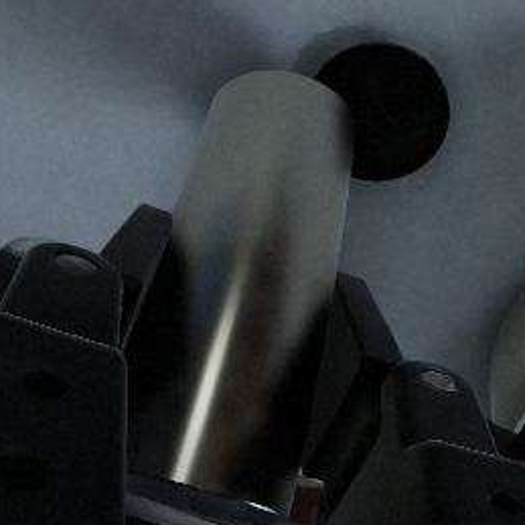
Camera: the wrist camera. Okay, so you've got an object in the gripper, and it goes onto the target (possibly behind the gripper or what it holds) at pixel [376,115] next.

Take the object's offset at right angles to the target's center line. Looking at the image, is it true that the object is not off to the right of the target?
Yes
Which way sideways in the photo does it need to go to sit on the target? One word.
right
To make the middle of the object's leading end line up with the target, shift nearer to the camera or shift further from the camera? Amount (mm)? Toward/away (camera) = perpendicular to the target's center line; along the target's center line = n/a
nearer, 5.2 mm
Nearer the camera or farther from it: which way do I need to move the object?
Nearer the camera.
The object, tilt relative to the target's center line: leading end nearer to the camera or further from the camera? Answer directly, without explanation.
nearer
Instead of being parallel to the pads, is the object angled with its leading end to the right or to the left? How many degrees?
left, 1 degree
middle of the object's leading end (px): [282, 126]
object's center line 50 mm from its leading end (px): [226, 341]
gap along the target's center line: 8.8 mm
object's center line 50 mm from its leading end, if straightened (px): [216, 255]
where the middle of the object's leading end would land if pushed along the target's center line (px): [289, 112]
